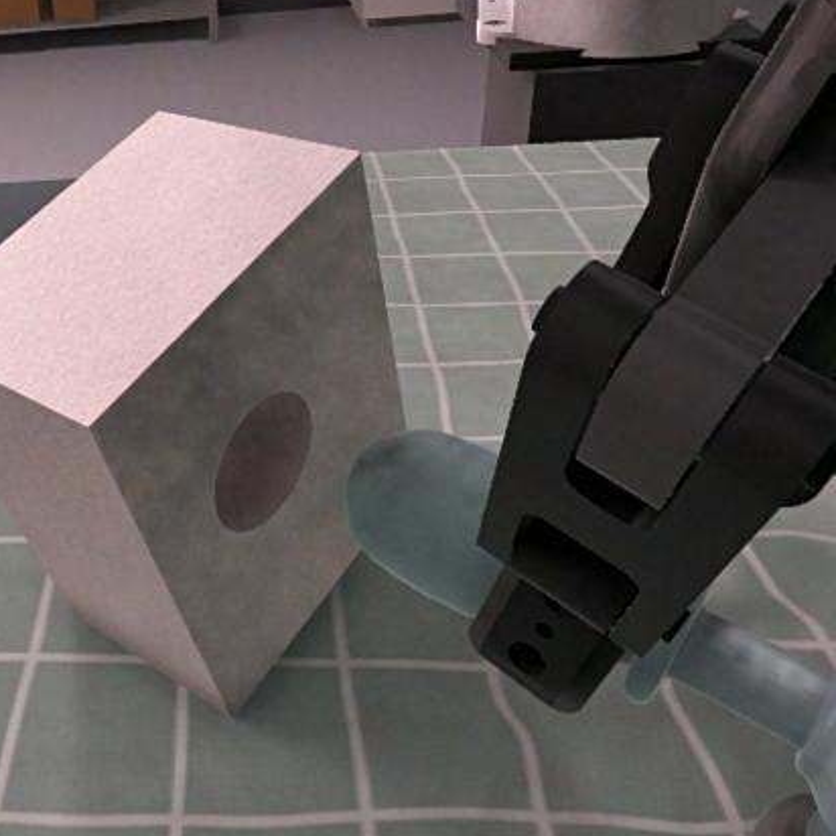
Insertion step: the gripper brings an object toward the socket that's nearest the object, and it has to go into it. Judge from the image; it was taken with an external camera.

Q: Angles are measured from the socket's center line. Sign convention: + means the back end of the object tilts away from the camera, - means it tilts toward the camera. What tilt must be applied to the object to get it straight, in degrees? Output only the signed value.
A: -5

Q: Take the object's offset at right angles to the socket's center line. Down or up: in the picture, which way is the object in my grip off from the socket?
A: up

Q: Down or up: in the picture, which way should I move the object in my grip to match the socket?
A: down

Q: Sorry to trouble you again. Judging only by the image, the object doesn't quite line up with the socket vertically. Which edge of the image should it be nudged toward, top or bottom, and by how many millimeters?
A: Bottom, 6.6 mm

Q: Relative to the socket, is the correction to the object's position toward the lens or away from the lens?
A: Toward the lens

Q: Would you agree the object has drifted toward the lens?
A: No

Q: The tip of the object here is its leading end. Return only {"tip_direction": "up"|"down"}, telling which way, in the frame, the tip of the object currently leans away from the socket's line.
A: {"tip_direction": "up"}

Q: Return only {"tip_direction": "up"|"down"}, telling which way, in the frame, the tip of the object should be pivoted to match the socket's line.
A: {"tip_direction": "down"}
